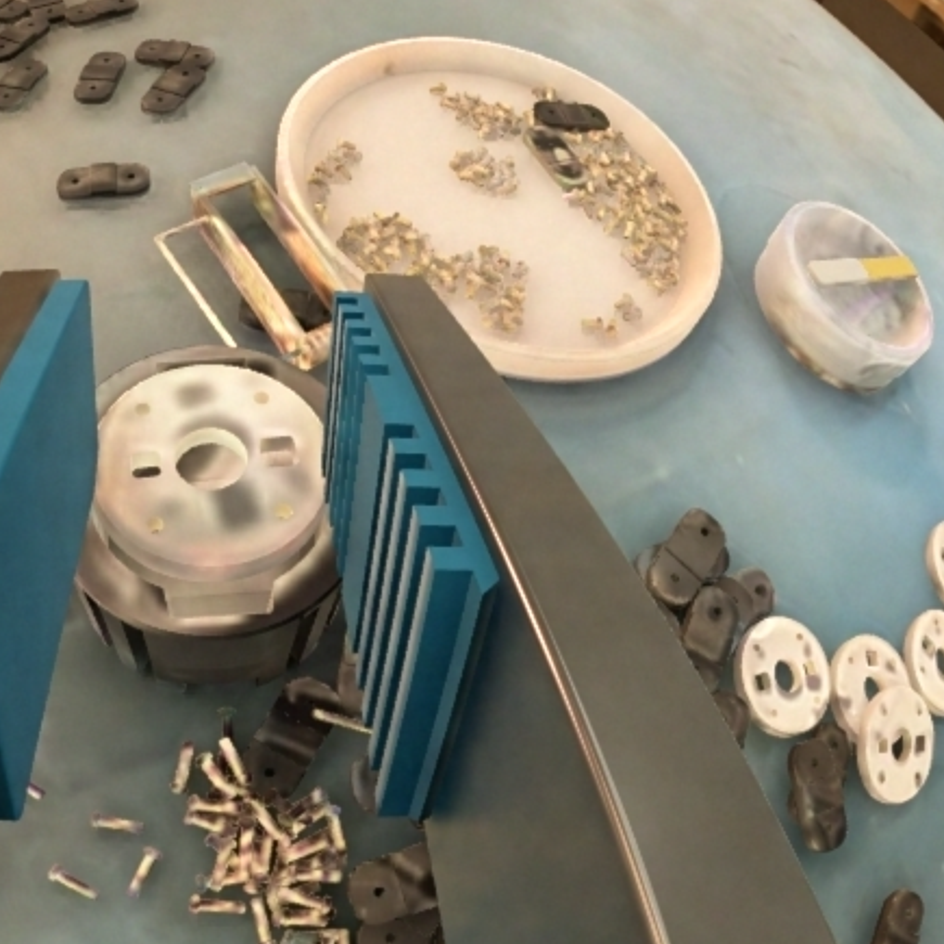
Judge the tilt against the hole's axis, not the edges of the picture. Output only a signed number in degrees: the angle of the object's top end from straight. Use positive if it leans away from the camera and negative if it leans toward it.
5

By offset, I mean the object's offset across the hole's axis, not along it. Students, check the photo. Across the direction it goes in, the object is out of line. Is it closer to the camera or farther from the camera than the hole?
Closer

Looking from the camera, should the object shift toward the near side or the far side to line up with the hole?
Far side
